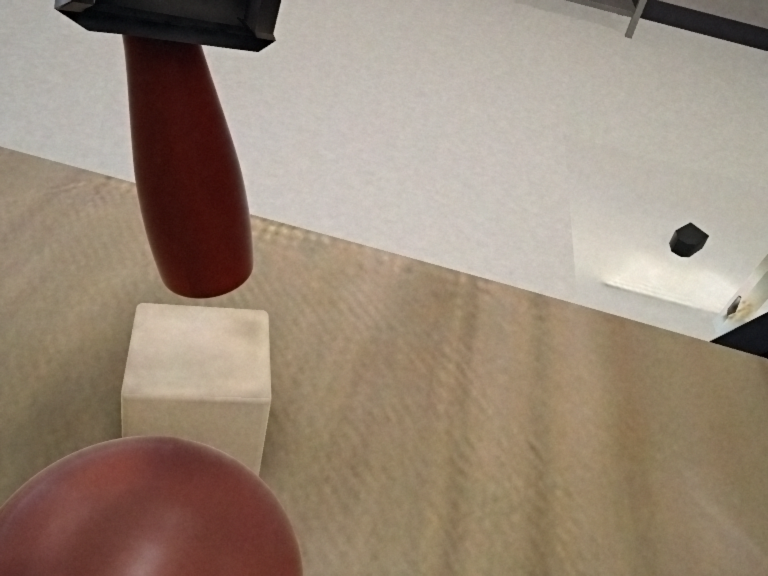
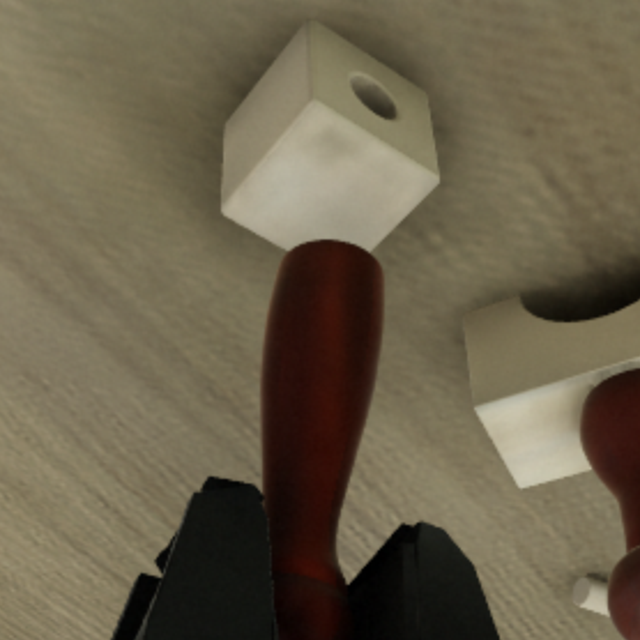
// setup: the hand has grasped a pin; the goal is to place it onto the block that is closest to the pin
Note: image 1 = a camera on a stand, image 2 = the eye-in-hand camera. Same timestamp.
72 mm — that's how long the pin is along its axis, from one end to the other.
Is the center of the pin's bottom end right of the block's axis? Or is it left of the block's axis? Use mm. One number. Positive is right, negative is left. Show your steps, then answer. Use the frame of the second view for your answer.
Leading end at (331, 272), block at (328, 199)
Gap along the axis ≈ 20.4 mm
Pushed straight on, it lands at (330, 199)
Its miss has a component of 2.4 px right
Scale that way ≈ 5.58 px/mm
Offset = 2.4 / 5.58 = 0.4 mm
Answer: 0.4

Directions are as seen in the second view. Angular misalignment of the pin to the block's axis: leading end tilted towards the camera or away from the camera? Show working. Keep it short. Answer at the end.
Leading end at (331, 272)
50 mm back along its center line: (297, 538)
If it were straight, that would be at (333, 504)
The difference has a component of 40.3 px away from the camera
At about 4.4 px/mm, that's 40.3 / 4.4 = 9.2 mm
Its back end leans asin(9.2 / 50) = 11° that way, so its leading end points towards the camera
Answer: towards

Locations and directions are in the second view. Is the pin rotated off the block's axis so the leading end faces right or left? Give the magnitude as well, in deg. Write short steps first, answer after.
Leading end at (331, 272)
50 mm back along its center line: (297, 538)
If it were straight, that would be at (333, 504)
The difference has a component of 36.6 px left
At about 7.1 px/mm, that's 36.6 / 7.1 = 5.2 mm
Its back end leans asin(5.2 / 50) = 6° that way, so its leading end points right
Answer: right, 6°
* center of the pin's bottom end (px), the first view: (208, 270)
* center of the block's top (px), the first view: (201, 346)
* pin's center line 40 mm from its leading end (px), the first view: (169, 77)
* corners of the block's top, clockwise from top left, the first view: (136, 299), (269, 307), (272, 397), (120, 392)
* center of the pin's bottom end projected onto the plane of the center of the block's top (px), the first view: (202, 347)

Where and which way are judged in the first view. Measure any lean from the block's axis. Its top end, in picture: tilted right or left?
left
